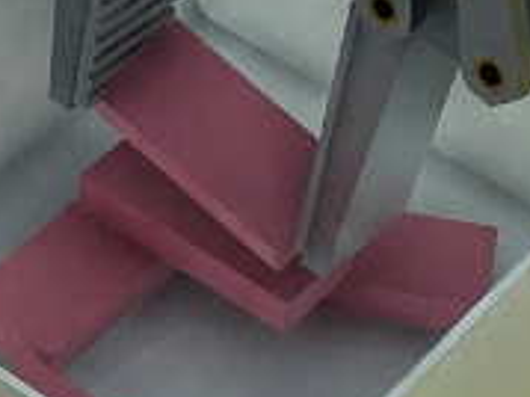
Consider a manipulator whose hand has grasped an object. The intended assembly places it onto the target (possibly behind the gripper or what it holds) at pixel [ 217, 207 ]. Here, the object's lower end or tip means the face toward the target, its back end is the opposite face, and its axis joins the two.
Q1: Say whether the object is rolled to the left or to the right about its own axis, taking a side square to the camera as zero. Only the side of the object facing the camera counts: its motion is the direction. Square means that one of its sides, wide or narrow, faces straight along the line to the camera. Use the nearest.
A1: right
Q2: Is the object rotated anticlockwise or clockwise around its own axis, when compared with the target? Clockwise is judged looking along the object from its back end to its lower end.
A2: clockwise
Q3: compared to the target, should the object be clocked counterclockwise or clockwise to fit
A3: counterclockwise
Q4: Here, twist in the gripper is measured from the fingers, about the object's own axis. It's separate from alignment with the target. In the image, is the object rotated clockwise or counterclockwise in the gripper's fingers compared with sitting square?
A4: clockwise
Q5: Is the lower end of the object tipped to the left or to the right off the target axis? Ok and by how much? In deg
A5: right, 9 degrees
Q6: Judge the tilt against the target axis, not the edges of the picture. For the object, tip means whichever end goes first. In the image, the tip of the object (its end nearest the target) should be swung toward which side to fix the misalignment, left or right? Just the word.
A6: left
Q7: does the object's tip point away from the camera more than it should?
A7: yes
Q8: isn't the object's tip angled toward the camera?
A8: no
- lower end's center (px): (227, 154)
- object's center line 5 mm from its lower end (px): (225, 138)
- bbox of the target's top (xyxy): [77, 114, 359, 306]
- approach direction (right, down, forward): [-0.11, 0.72, 0.68]
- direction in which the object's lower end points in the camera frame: [0.08, 0.52, 0.85]
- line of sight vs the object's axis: 31 degrees
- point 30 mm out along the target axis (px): (236, 80)
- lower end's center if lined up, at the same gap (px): (225, 152)
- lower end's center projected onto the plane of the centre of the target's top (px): (219, 209)
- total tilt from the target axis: 18 degrees
